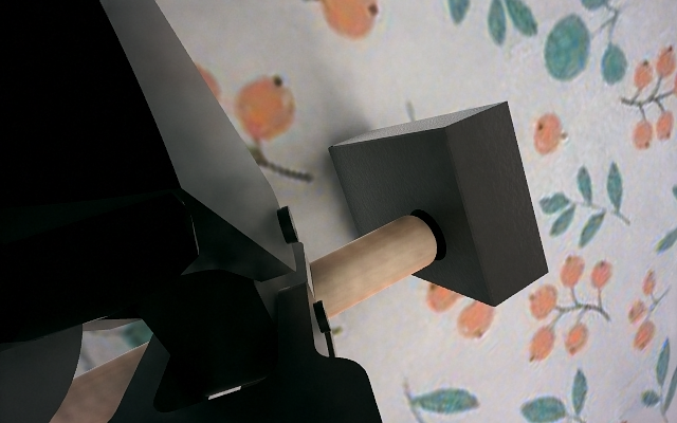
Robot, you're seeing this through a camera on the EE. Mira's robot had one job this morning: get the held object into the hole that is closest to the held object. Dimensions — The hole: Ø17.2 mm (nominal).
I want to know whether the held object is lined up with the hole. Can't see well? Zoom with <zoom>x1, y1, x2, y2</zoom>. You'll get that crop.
<zoom>280, 160, 470, 350</zoom>
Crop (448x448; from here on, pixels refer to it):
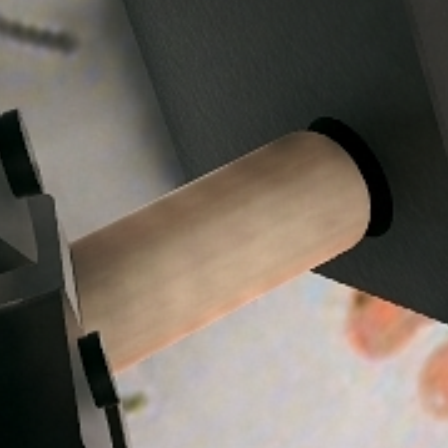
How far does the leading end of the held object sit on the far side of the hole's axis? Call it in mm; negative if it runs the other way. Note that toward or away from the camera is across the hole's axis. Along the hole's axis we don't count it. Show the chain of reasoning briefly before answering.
Leading end at (343, 177), hole at (346, 177)
Gap along the axis ≈ 2.3 mm
Pushed straight in, it lands at (357, 170)
Its miss has a component of 12.6 px closer to the camera
Scale that way ≈ 3.94 px/mm
Offset = 12.6 / 3.94 = 3.2 mm
So: -3.2
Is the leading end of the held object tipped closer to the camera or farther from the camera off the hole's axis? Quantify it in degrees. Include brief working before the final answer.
Leading end at (343, 177)
20 mm back along its center line: (213, 244)
If it were straight, that would be at (211, 246)
The difference has a component of 2.6 px closer to the camera
At about 2.99 px/mm, that's 2.6 / 2.99 = 0.9 mm
Its tail end leans asin(0.9 / 20) = 3° that way, so its leading end points farther from the camera
So: 3° farther
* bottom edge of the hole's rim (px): (380, 236)
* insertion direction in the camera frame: [0.85, -0.39, 0.34]
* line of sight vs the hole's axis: 60°
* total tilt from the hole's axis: 3°
